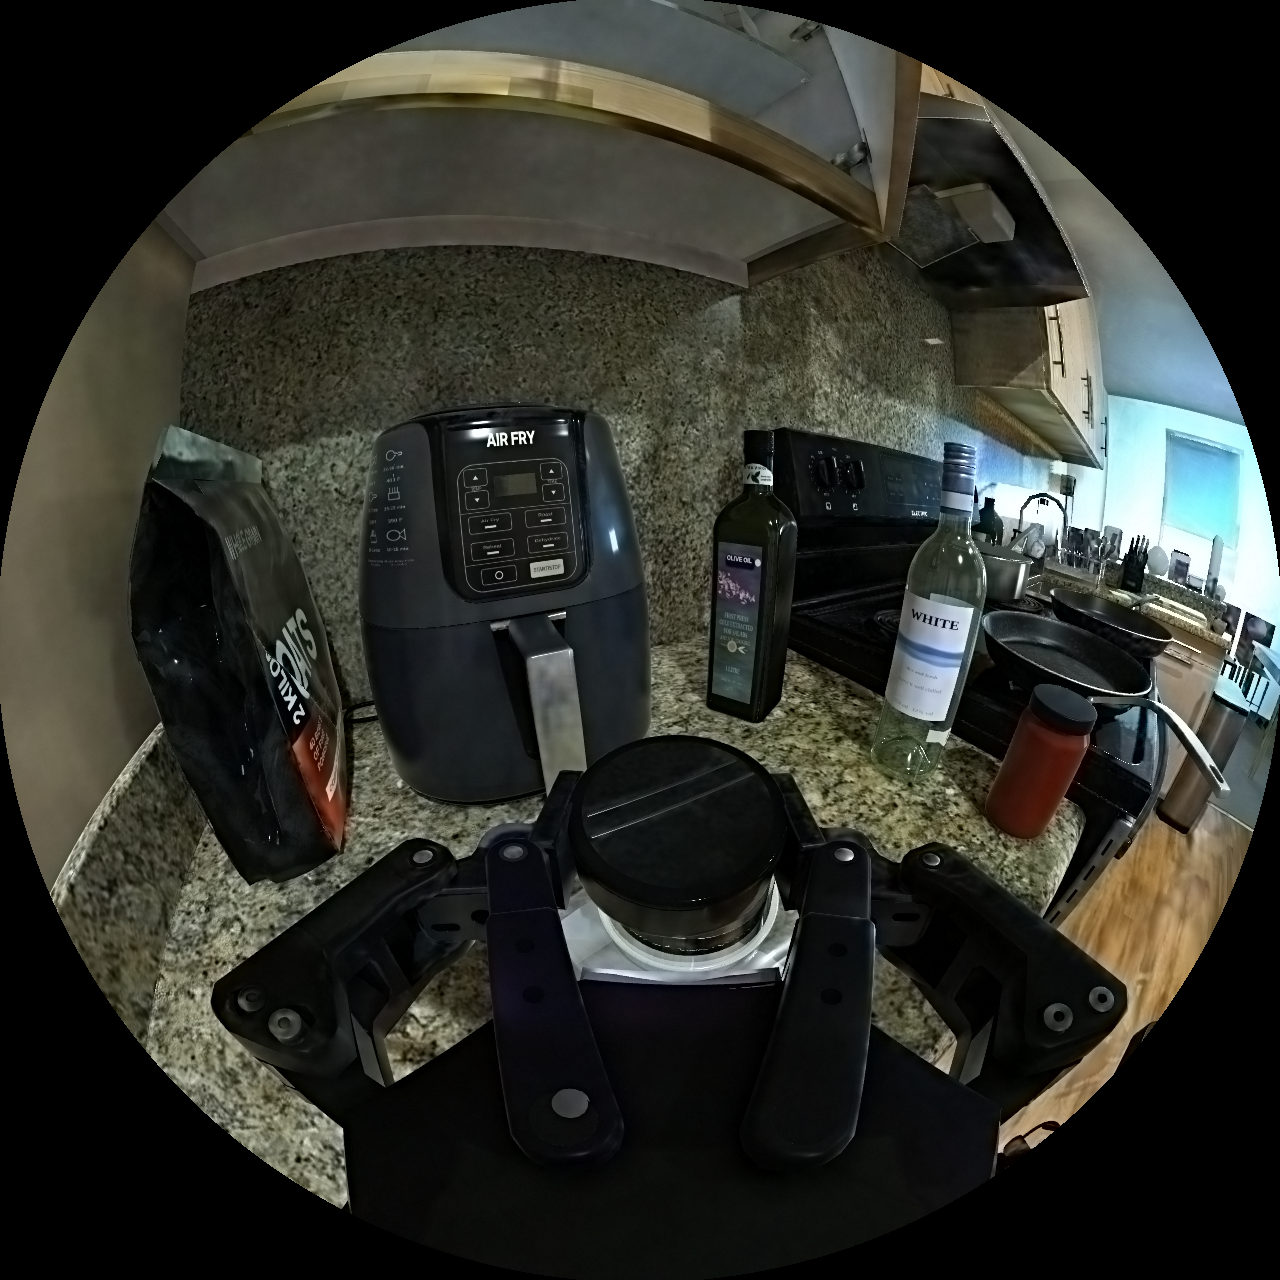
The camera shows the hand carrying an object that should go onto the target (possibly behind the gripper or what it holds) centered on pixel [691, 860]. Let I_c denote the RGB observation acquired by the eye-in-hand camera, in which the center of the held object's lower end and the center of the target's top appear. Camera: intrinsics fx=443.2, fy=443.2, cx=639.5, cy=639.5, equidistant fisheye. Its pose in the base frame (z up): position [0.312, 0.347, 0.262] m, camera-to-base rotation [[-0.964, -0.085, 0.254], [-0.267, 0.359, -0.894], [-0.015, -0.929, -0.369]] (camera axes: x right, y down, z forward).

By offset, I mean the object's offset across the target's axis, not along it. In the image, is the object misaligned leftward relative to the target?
Yes
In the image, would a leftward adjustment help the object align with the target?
No
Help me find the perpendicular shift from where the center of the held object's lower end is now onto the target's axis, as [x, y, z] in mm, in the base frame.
[-4.6, -1.2, 0.0]
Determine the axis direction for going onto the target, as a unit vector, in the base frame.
[0.00, 0.00, -1.00]
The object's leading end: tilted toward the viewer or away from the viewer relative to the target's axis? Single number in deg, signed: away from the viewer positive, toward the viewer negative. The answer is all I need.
+7.4
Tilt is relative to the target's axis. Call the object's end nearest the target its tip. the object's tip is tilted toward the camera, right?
no
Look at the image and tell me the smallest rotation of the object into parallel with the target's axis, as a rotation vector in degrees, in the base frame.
[7, 2, 0]
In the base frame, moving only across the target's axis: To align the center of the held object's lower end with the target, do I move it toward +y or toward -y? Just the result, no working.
-y
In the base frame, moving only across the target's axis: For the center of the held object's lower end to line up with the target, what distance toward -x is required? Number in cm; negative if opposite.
+0.5
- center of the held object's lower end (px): [675, 848]
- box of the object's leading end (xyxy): [575, 777, 773, 938]
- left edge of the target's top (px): [605, 853]
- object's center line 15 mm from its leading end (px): [677, 816]
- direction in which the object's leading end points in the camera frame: [0.02, 0.87, 0.49]
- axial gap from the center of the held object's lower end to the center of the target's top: 0.5 cm
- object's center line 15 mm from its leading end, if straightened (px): [677, 810]
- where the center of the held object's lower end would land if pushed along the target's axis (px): [674, 861]
